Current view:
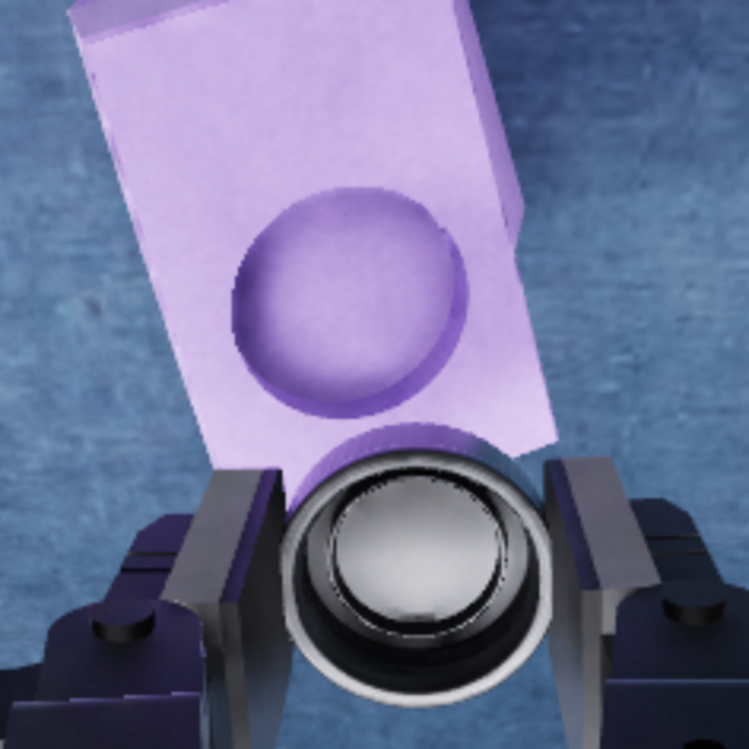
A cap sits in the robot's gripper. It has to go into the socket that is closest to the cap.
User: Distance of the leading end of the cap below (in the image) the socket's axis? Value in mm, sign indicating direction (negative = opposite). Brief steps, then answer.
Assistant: Leading end at (416, 545), socket at (352, 305)
Gap along the axis ≈ 29.9 mm
Pushed straight in, it lands at (351, 441)
Its miss has a component of 135.5 px toward the bottom of the picture
Scale that way ≈ 7.56 px/mm
Offset = 135.5 / 7.56 = 17.9 mm
So: 17.9
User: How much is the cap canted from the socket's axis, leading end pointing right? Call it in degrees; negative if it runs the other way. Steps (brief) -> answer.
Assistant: Leading end at (416, 545)
10 mm back along its center line: (417, 582)
If it were straight, that would be at (443, 587)
The difference has a component of 25.6 px left
At about 9.52 px/mm, that's 25.6 / 9.52 = 2.7 mm
Its tail end leans asin(2.7 / 10) = 16° that way, so its leading end points right
So: 16
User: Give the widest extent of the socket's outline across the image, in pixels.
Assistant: 244
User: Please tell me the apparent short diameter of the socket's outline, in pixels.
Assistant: 225
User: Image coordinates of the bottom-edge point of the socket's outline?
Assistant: (355, 418)
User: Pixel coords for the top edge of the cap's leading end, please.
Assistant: (414, 417)
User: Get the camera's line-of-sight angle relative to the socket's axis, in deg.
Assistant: 22
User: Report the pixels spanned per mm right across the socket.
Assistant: 8.0
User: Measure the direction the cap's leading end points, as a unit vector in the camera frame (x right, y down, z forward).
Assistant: [-0.05, -0.18, 0.98]
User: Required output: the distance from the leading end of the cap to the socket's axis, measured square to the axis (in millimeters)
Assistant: 17.9
